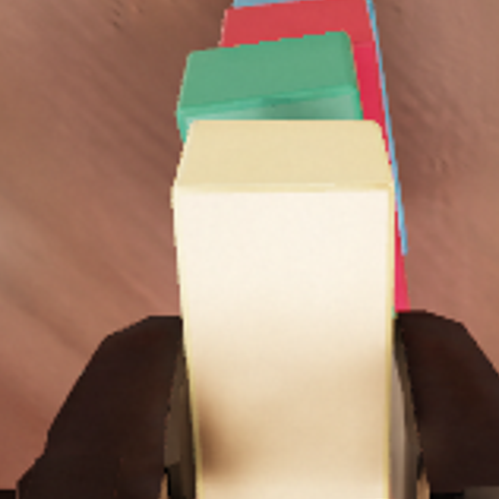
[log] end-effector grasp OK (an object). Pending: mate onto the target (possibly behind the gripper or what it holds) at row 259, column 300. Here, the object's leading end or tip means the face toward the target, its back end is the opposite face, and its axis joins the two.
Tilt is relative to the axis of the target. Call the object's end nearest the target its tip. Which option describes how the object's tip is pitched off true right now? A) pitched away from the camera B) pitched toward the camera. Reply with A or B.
A

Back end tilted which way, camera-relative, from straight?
Toward the camera.

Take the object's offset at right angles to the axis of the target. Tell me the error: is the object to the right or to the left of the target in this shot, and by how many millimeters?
To the left, 1.7 millimeters

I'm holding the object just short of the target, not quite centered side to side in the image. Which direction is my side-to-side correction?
Rightward.

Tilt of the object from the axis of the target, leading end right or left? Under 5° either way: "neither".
neither

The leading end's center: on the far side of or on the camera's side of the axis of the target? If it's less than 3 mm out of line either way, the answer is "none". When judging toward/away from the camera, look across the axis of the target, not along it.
none

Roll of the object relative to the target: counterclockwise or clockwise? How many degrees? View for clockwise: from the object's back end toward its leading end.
9° clockwise

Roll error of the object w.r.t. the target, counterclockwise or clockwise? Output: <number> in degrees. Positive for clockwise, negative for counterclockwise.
9
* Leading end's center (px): (291, 301)
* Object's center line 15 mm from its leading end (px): (292, 344)
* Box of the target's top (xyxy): [171, 83, 407, 408]
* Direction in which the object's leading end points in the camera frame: [-0.16, -0.48, 0.86]
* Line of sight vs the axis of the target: 29°
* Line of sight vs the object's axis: 25°
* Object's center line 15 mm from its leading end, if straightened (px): (292, 352)
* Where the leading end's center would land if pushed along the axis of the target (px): (290, 256)
